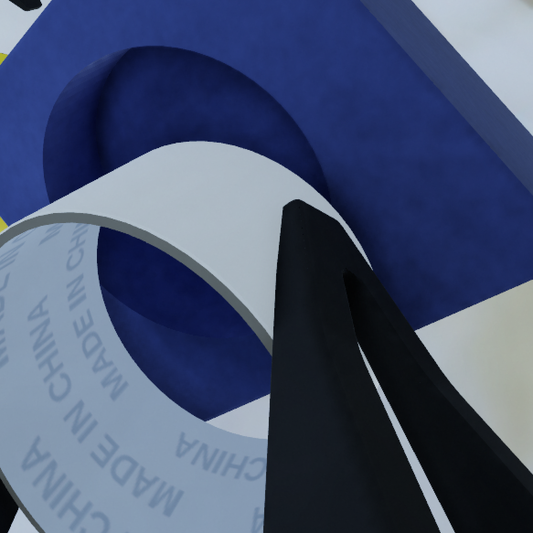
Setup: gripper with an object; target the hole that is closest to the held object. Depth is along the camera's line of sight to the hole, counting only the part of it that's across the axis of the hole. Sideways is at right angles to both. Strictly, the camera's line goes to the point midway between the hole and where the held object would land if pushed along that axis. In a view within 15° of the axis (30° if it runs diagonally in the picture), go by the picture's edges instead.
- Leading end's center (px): (219, 296)
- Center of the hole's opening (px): (172, 200)
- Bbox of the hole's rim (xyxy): [43, 45, 333, 337]
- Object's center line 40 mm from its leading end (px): (129, 404)
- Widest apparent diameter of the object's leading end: 340 px
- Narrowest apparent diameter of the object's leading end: 257 px
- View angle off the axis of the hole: 39.5°
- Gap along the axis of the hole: 5.7 mm
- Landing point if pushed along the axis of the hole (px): (227, 283)
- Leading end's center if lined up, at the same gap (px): (162, 211)
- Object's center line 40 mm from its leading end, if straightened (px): (141, 429)
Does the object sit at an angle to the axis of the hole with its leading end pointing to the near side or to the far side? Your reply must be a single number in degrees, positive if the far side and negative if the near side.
3.7
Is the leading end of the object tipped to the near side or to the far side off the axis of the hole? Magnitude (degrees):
Far side, 3.7°
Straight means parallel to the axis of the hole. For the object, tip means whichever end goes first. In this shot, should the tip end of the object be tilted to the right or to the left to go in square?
It should be tilted to the left.
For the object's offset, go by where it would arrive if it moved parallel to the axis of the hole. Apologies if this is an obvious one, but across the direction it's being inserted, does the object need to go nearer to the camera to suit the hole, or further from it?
nearer
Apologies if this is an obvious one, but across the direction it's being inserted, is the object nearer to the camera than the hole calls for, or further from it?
further
